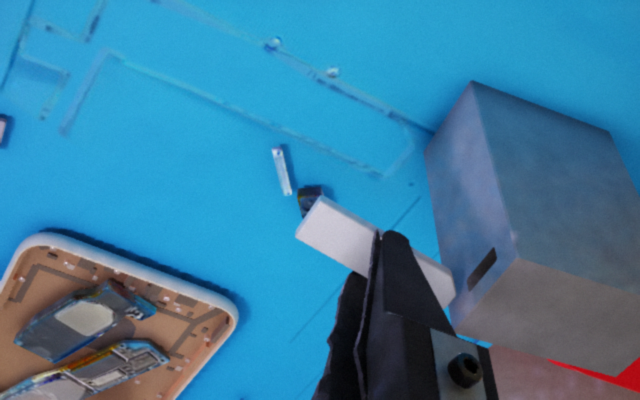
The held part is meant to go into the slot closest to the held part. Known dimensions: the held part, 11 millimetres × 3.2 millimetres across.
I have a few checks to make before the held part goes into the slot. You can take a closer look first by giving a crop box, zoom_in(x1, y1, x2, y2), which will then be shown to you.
zoom_in(300, 160, 540, 400)
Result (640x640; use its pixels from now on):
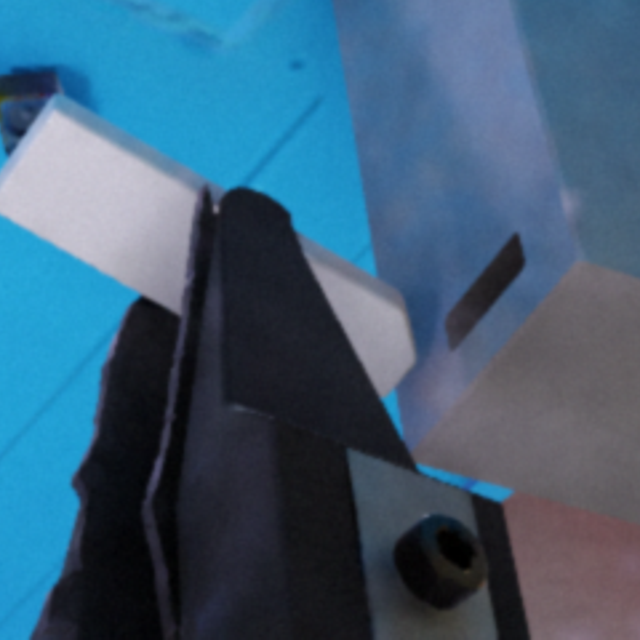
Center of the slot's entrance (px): (483, 293)
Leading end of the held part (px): (404, 367)
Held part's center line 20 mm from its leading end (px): (206, 253)
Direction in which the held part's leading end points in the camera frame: [0.85, 0.49, 0.18]
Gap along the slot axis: 1.5 mm
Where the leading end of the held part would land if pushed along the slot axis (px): (419, 371)
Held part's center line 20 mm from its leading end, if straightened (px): (190, 305)

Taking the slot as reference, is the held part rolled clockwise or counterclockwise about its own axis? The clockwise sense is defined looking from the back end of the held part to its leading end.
Counterclockwise

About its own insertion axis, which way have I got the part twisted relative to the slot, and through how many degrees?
Counterclockwise, through 12.8 degrees.

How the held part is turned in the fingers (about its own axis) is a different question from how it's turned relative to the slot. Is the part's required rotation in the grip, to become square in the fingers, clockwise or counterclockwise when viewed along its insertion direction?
Clockwise

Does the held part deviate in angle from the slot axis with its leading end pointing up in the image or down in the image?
Down

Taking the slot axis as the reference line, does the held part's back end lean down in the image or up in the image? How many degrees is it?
13.0 degrees up

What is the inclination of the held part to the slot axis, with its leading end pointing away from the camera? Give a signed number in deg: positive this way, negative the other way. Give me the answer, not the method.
-3.7

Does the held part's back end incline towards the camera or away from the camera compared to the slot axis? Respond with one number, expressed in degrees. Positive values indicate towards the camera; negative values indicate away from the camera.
-3.7

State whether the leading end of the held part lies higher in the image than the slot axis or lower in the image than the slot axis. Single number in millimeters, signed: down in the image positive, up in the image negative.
7.8

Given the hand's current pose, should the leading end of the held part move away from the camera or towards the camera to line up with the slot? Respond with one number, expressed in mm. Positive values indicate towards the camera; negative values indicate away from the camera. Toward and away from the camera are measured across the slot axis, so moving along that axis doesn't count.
7.1

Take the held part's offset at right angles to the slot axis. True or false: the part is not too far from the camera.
False
